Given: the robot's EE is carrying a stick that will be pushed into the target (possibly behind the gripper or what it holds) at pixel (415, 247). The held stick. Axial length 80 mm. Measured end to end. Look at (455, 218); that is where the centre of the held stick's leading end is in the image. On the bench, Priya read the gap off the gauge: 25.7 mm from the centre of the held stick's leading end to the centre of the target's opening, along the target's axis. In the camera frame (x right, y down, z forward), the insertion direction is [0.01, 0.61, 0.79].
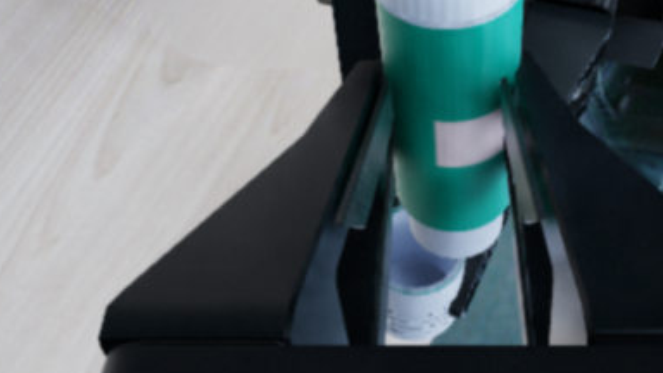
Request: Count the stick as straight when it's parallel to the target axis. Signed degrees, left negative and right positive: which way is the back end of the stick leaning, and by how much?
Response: -4°
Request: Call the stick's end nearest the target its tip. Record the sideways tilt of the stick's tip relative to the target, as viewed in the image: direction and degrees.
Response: Right, 4°
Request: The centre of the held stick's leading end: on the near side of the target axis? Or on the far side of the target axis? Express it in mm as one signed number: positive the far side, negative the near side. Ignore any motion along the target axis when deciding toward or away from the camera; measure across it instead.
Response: -6
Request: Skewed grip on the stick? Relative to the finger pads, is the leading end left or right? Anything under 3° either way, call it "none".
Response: none
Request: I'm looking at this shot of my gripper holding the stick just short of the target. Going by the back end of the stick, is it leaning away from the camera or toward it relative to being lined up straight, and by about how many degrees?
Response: Away from the camera, 6°
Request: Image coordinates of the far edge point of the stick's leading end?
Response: (457, 182)
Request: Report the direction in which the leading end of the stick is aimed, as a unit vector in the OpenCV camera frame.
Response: [0.07, 0.69, 0.72]
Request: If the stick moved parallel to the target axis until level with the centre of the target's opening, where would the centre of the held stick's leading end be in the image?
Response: (450, 272)
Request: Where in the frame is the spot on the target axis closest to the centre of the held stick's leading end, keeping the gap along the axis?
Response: (417, 191)
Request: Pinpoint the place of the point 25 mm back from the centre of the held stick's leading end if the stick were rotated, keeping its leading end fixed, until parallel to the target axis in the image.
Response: (462, 154)
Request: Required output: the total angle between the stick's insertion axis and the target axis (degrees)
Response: 7
